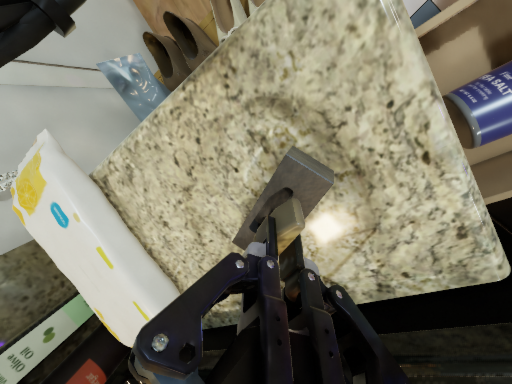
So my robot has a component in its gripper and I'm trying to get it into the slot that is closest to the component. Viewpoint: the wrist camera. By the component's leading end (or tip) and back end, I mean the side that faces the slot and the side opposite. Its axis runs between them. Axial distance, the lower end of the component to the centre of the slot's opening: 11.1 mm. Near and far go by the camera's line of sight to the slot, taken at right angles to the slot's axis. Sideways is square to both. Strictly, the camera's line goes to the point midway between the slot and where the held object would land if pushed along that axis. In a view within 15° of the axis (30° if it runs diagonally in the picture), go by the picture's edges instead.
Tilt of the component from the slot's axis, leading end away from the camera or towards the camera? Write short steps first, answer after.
Leading end at (275, 219)
10 mm back along its center line: (275, 228)
If it were straight, that would be at (272, 225)
The difference has a component of 1.4 px away from the camera
At about 1.08 px/mm, that's 1.4 / 1.08 = 1.3 mm
Its back end leans asin(1.3 / 10) = 7° that way, so its leading end points towards the camera
Answer: towards

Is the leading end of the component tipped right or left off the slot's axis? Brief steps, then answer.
Leading end at (275, 219)
10 mm back along its center line: (275, 228)
If it were straight, that would be at (272, 225)
The difference has a component of 4.5 px right
At about 1.32 px/mm, that's 4.5 / 1.32 = 3.4 mm
Its back end leans asin(3.4 / 10) = 20° that way, so its leading end points left
Answer: left

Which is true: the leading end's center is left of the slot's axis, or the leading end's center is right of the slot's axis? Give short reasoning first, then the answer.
Leading end at (275, 219), slot at (269, 211)
Gap along the axis ≈ 11.1 mm
Pushed straight in, it lands at (278, 213)
Its miss has a component of 7.9 px right
Scale that way ≈ 1.18 px/mm
Offset = 7.9 / 1.18 = 6.7 mm
Answer: right
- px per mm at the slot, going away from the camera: 1.0
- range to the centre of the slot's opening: 18.7 cm
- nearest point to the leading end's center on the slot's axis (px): (266, 217)
